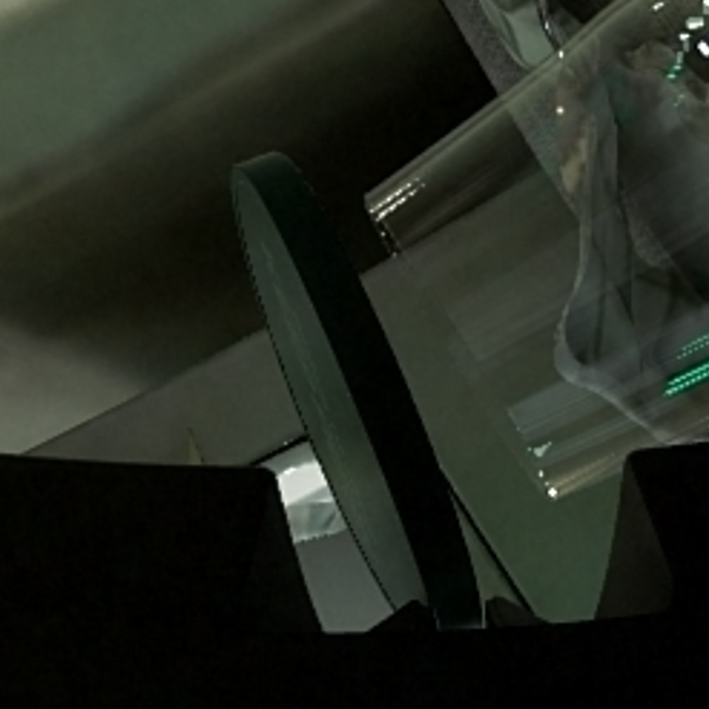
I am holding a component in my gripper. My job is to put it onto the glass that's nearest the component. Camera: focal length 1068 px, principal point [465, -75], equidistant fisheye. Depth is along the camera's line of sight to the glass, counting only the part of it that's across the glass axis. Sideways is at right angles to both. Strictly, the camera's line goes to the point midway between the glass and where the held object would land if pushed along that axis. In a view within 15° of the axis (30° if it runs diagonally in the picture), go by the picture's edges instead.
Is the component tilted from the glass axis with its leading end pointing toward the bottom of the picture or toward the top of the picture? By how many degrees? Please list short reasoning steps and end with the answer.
Leading end at [362, 403]
10 mm back along its center line: [305, 424]
If it were straight, that would be at [309, 432]
The difference has a component of 9.2 px toward the top of the picture
At about 6.13 px/mm, that's 9.2 / 6.13 = 1.5 mm
Its back end leans asin(1.5 / 10) = 9° that way, so its leading end points toward the bottom of the picture
So: 9° down
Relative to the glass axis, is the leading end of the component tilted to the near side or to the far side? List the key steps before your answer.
If it were straight, the component would be seen about 93° from end-on
It's seen about 82° from end-on
Its back end leans 93 - 82 = 11° to the near side, so its leading end points to the far side
So: Far side
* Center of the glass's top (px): [454, 351]
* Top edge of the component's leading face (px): [267, 161]
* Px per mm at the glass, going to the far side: 0.2
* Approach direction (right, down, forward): [0.85, -0.46, 0.25]
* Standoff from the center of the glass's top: 18.6 mm
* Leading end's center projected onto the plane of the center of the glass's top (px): [461, 346]
